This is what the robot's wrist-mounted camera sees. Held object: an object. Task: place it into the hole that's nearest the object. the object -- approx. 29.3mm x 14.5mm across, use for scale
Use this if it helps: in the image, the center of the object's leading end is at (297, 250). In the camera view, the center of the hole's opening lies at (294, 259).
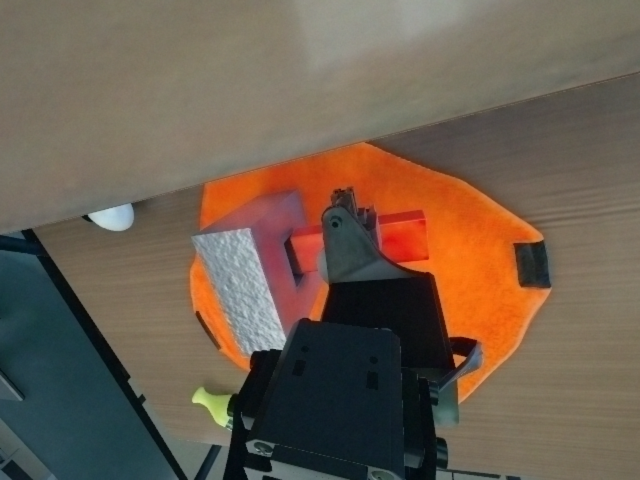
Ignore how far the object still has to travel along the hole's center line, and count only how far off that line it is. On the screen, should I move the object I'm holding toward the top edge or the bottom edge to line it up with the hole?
bottom

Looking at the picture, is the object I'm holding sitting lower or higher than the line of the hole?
higher

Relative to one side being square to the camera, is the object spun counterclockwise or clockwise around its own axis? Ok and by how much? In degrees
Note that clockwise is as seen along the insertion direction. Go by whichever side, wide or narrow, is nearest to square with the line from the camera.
counterclockwise, 28°

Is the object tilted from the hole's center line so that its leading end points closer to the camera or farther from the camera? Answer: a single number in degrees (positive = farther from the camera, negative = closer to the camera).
-1

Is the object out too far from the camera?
Yes

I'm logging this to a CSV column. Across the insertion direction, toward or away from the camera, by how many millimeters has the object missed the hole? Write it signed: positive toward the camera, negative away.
-5.4

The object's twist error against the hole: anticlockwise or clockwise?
The twist error is anticlockwise.

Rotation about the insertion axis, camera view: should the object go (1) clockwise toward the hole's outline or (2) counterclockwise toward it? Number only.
1
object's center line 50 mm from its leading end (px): (368, 241)
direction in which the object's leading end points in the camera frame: [-0.95, 0.13, 0.27]
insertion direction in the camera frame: [-0.95, 0.11, 0.30]
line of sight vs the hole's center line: 67°

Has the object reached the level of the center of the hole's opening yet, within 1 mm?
yes
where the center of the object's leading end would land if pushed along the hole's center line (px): (296, 250)
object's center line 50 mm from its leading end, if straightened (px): (368, 243)
